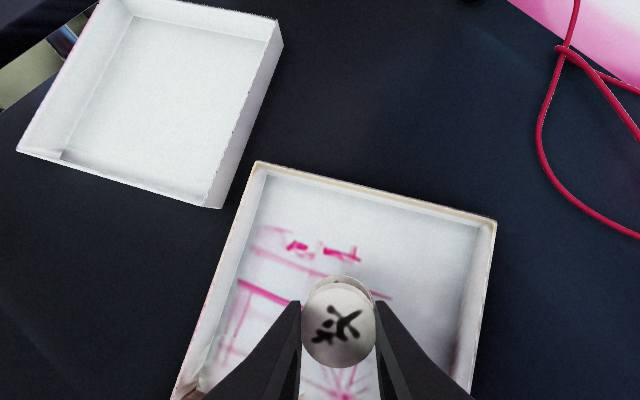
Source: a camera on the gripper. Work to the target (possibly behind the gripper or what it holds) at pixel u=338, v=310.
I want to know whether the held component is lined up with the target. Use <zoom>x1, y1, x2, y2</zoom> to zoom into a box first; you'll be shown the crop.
<zoom>270, 250, 420, 400</zoom>
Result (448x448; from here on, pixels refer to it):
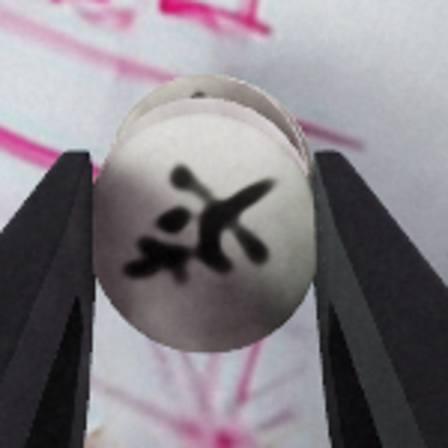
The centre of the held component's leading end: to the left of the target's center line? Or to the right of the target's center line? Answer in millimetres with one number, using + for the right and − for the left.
0
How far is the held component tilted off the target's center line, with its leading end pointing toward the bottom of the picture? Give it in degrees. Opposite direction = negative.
-10
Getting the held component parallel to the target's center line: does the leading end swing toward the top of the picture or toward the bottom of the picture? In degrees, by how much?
10° down
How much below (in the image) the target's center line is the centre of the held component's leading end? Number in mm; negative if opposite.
+2
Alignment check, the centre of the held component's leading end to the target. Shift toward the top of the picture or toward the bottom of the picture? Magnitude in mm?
2 mm up
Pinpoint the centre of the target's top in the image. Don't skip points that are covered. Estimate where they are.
[205, 180]
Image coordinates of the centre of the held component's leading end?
[203, 205]
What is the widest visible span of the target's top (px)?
217
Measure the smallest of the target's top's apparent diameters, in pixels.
202
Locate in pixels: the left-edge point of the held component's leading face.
[96, 205]
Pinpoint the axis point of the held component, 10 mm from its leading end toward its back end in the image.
[203, 232]
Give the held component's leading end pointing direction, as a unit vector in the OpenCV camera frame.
[0.06, 0.08, 0.99]
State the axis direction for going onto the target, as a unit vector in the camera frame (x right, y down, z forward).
[0.09, 0.25, 0.96]
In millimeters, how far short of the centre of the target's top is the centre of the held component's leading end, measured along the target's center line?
Unclear when looking along the axis: roughly 0 to 11 mm. A look from the side would settle it.
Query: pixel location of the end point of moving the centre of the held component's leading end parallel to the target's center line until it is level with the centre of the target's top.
[205, 200]
